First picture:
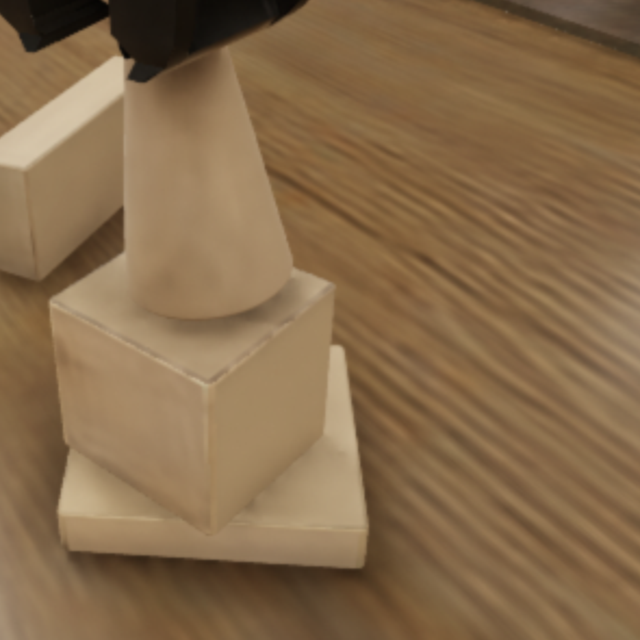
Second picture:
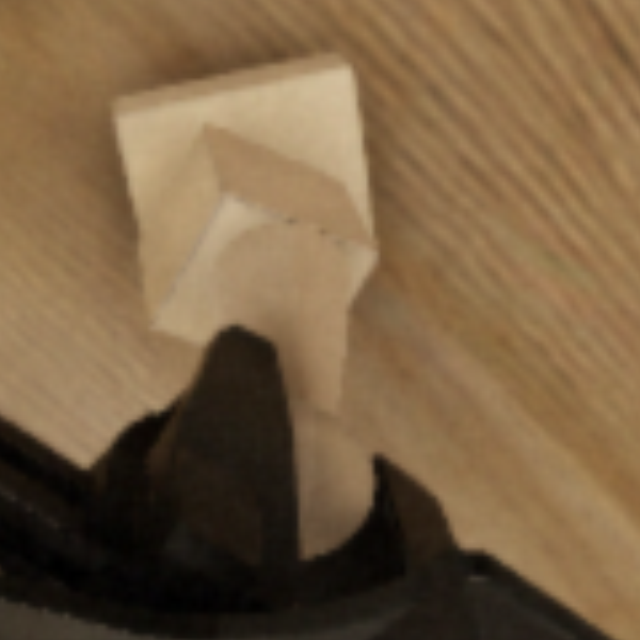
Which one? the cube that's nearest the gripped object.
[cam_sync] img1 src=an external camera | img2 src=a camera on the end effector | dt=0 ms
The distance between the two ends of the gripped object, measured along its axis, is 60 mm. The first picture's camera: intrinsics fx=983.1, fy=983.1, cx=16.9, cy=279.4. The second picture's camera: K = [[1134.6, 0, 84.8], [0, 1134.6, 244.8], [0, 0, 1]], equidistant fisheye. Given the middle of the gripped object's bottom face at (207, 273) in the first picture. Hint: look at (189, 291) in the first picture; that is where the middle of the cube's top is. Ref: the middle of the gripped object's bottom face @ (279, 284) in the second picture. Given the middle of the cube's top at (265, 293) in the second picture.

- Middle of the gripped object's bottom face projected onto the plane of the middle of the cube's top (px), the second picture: (278, 278)
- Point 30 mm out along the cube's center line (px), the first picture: (183, 103)
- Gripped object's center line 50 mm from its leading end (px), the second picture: (297, 481)
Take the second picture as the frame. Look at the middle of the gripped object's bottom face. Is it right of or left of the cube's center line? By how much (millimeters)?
Right, 3 mm
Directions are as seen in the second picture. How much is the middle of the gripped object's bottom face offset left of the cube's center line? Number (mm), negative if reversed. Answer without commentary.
-3
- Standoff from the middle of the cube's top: 2 mm
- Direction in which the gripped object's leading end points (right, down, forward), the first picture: [0.23, 0.82, 0.52]
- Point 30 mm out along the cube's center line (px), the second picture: (294, 397)
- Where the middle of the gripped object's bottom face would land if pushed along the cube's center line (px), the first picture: (207, 282)
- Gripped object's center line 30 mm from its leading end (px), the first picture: (179, 84)
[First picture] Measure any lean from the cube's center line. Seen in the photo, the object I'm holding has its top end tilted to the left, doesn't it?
Yes
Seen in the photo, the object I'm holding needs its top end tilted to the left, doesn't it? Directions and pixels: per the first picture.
No
